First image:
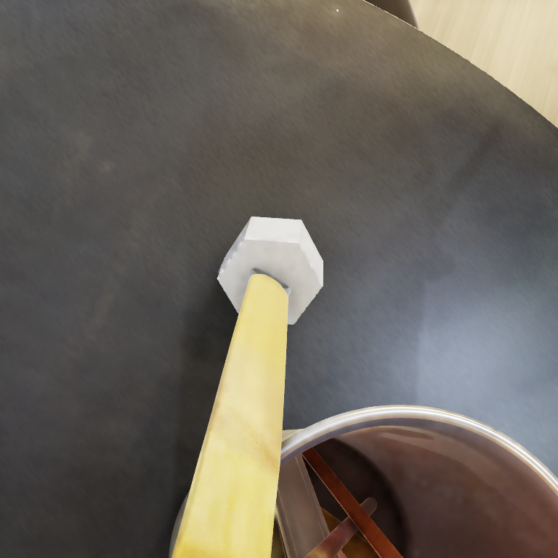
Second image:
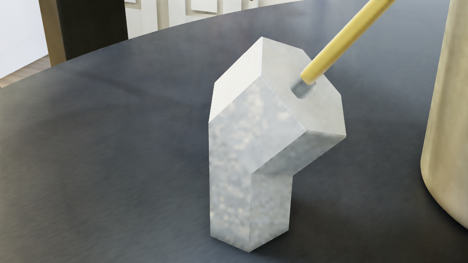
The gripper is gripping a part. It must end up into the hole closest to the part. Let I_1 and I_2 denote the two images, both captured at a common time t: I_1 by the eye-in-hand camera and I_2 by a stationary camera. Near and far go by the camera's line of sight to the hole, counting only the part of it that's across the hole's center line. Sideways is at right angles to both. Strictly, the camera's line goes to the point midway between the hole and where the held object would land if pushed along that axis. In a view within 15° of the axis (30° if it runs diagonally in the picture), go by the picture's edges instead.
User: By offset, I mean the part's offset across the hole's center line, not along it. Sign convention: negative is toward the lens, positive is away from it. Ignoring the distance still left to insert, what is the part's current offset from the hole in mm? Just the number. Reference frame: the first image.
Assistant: -1.8
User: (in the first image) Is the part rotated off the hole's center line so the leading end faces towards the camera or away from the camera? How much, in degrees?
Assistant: 3° away
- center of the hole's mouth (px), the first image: (269, 283)
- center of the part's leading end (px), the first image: (269, 283)
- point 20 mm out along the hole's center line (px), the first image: (265, 302)
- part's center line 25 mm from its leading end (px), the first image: (264, 305)
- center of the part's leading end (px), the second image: (308, 76)
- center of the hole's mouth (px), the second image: (304, 86)
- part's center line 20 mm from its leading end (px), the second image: (346, 40)
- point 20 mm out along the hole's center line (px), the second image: (343, 52)
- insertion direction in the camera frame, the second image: [-0.62, 0.54, 0.56]
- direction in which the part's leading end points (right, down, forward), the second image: [-0.58, 0.57, 0.58]
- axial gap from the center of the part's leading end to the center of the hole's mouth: 4.2 mm
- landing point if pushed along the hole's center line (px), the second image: (300, 83)
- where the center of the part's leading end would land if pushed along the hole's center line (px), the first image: (270, 279)
